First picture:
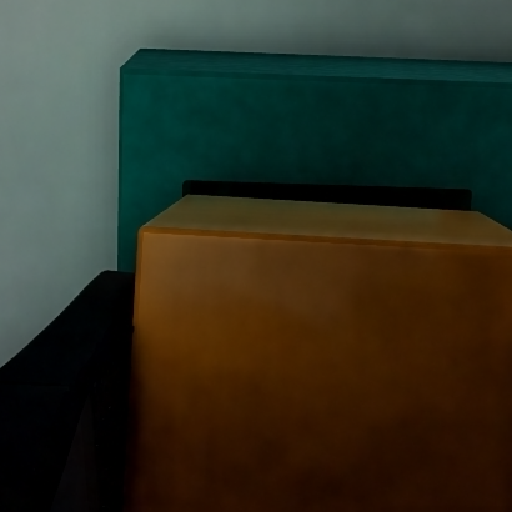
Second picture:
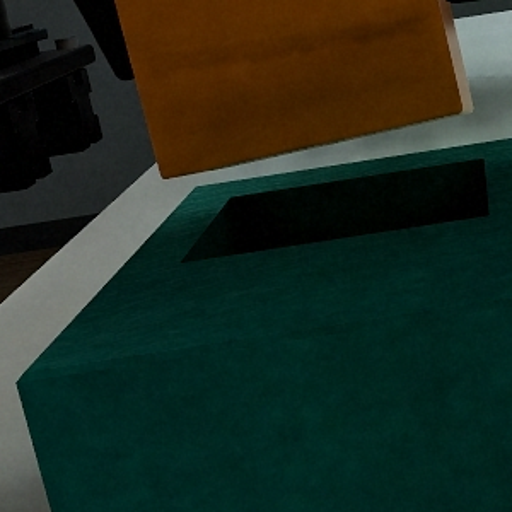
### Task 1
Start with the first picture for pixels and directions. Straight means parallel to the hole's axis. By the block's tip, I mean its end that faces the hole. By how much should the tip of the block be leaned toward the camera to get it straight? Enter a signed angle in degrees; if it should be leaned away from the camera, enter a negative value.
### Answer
10°
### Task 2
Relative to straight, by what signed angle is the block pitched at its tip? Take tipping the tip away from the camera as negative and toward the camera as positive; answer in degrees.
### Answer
-10°
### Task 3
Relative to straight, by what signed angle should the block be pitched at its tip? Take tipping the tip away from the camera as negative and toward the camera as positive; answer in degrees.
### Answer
+10°
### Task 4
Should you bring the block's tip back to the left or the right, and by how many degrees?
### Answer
The left, 2°
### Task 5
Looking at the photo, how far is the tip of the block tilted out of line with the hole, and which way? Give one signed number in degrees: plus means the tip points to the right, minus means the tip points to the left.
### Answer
2°
